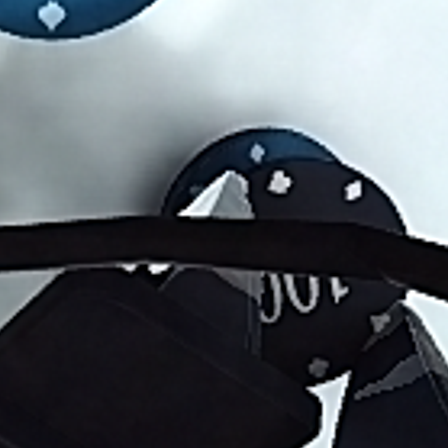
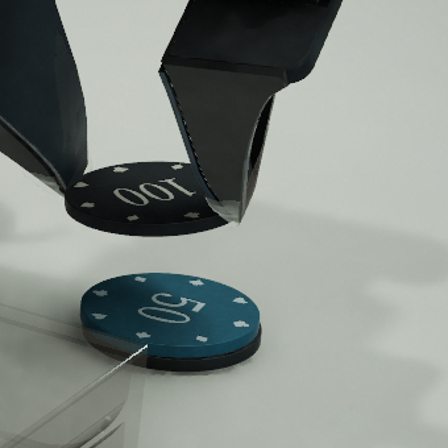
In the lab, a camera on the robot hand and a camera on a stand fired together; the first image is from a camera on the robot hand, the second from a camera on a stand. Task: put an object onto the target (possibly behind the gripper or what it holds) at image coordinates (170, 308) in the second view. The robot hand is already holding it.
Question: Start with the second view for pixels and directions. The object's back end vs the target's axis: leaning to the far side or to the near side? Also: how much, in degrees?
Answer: Far side, 1°
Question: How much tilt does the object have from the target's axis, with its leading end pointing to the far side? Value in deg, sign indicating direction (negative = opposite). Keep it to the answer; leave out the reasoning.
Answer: -1
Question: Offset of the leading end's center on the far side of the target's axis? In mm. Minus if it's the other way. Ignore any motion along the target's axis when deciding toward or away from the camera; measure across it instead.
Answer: 1
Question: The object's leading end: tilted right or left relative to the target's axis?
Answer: Right
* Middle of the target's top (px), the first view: [267, 239]
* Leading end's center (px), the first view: [293, 272]
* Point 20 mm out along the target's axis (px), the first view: [310, 278]
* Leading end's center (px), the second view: [155, 204]
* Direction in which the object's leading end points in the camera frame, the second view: [0.02, 0.93, 0.37]
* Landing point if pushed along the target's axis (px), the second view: [147, 304]
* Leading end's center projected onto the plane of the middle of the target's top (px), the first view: [244, 228]
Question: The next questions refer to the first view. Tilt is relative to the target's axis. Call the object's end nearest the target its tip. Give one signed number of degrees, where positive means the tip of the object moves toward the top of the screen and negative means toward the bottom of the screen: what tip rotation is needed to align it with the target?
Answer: 3
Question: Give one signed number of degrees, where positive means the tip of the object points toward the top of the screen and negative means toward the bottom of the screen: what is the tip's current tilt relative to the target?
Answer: -3
